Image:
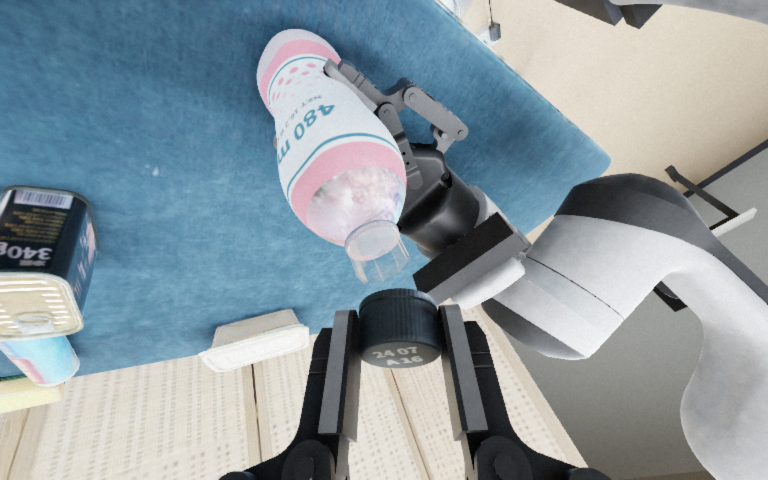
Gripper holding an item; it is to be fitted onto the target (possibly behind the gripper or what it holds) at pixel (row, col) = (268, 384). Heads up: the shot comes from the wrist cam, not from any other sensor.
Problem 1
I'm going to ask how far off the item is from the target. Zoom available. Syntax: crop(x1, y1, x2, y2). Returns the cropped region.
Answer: crop(290, 190, 470, 370)
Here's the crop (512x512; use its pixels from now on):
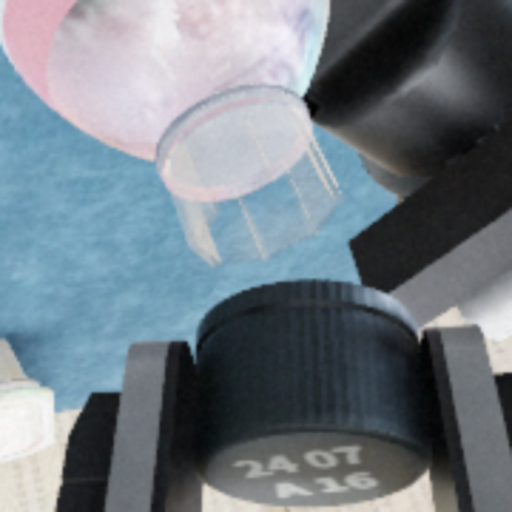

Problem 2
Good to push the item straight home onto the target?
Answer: Not yet. Swing the item's back end 19 deg to the right and 12 deg further from the camera, pivoting on its leading end. Shift the item 1.7 mm to the right and 1.7 mm further from the camera. Then slide it straight on.
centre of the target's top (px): x=269, y=223
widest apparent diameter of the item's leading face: 222 px
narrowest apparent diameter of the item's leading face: 106 px
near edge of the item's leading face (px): x=288, y=279
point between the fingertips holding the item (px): x=309, y=409
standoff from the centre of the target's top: 19.4 mm
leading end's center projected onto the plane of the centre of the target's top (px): x=257, y=223
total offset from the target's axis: 2.4 mm
